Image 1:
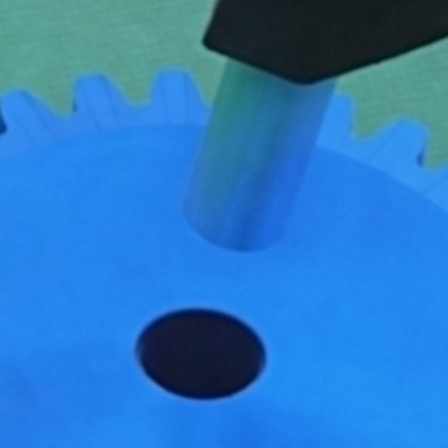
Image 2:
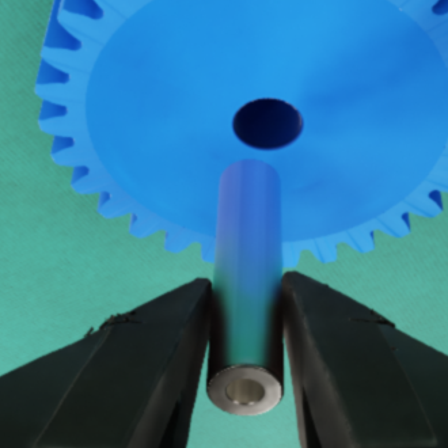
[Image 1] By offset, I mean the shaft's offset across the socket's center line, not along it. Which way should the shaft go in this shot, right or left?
It should go left.

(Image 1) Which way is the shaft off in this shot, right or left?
It's off to the right.

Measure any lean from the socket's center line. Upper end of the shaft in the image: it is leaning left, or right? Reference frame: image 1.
right

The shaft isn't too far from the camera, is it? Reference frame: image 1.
Yes, it is.

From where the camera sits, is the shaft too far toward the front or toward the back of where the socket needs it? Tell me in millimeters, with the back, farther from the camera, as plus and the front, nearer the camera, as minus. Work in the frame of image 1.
+3.2 mm

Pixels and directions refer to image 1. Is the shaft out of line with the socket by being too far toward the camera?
No
